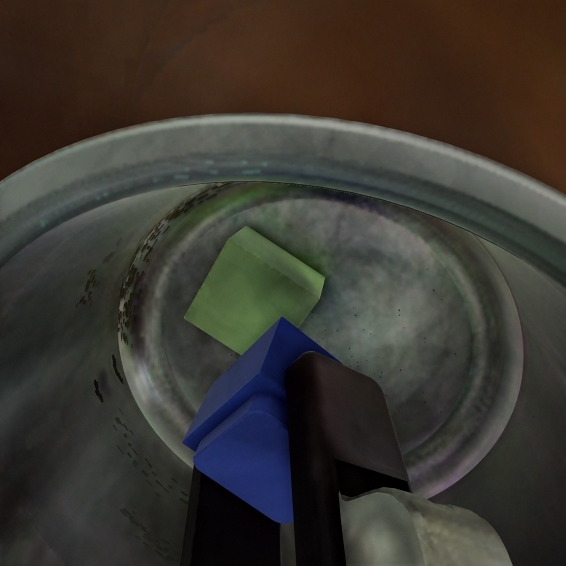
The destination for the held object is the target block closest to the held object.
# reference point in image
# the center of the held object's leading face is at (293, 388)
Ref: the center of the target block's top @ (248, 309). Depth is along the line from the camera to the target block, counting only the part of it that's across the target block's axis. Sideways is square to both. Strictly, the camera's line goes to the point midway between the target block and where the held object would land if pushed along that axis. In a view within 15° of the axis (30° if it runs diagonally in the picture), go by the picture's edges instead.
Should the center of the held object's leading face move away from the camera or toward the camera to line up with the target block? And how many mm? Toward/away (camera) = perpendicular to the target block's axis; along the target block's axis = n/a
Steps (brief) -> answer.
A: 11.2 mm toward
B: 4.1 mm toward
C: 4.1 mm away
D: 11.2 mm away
Leading end at (293, 388), target block at (248, 309)
Gap along the axis ≈ 21.4 mm
Pushed straight on, it lands at (304, 346)
Its miss has a component of 11.6 px away from the camera
Scale that way ≈ 2.85 px/mm
Offset = 11.6 / 2.85 = 4.1 mm
Final answer: B

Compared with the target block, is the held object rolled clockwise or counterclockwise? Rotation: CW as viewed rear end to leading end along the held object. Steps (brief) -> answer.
Across its leading end, its midline runs from (244, 352) to (339, 423)
Matched to the target block, that would run from (239, 357) to (344, 419)
So it's rolled about 8° clockwise
Final answer: clockwise

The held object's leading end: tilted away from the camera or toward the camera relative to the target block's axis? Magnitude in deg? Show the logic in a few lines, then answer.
Leading end at (293, 388)
20 mm back along its center line: (274, 457)
If it were straight, that would be at (277, 448)
The difference has a component of 10.3 px away from the camera
At about 3.63 px/mm, that's 10.3 / 3.63 = 2.8 mm
Its rear end leans asin(2.8 / 20) = 8° that way, so its leading end points toward the camera
Final answer: toward, 8°

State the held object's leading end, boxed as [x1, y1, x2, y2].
[212, 315, 384, 448]

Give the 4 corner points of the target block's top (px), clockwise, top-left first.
(227, 238), (320, 298), (266, 372), (181, 318)

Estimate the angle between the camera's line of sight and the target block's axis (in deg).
30°
